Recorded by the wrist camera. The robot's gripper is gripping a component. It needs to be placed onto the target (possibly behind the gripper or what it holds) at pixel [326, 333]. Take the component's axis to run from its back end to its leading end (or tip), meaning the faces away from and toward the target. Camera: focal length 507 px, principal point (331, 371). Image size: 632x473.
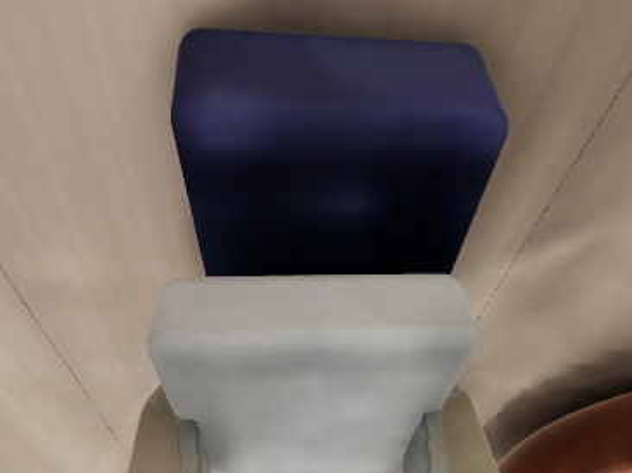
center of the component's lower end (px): (309, 378)
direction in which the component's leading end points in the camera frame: [-0.08, -0.86, 0.50]
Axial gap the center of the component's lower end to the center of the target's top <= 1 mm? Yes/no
no
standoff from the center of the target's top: 11 mm
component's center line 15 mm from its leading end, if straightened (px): (313, 427)
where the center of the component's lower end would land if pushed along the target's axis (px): (307, 343)
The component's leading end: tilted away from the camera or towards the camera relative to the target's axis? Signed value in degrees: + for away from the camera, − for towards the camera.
1
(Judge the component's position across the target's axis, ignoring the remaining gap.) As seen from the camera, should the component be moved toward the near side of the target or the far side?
near
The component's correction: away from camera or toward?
Toward the camera.
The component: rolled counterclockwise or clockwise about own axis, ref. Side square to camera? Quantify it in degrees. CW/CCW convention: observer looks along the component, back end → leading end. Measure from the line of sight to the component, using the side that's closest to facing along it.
4° clockwise
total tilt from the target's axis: 1°
